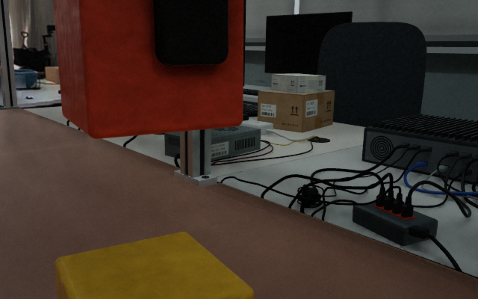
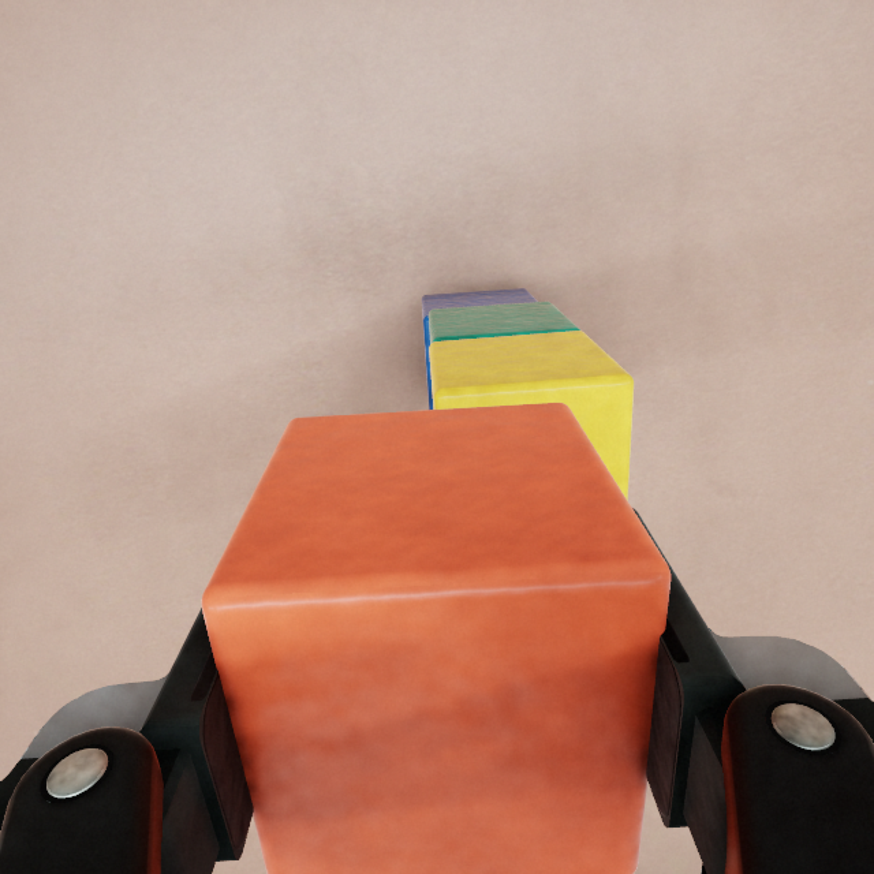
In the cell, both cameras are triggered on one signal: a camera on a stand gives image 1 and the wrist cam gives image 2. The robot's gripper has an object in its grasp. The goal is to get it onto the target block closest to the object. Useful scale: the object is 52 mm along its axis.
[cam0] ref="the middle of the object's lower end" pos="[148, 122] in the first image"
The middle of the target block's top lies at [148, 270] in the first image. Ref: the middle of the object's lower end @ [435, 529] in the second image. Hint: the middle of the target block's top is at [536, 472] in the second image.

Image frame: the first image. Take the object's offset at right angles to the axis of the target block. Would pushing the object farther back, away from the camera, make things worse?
Yes

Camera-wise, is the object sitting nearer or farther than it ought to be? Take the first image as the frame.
farther
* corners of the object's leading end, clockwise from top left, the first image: [62, 118], [186, 110], [244, 126], [90, 140]
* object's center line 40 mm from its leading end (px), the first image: [143, 5]
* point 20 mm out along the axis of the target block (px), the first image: [146, 210]
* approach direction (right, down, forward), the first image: [-0.02, 0.98, 0.22]
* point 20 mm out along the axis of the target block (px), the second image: [551, 509]
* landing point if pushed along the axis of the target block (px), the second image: [429, 442]
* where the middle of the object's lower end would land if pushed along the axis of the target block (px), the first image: [151, 233]

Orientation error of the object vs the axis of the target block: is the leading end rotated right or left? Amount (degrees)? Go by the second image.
right, 1°

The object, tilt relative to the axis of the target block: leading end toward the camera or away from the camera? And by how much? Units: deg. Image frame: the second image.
0°

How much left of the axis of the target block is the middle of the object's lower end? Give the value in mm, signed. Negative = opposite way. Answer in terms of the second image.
24.7

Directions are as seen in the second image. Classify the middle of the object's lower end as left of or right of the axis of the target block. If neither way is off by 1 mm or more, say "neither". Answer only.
left
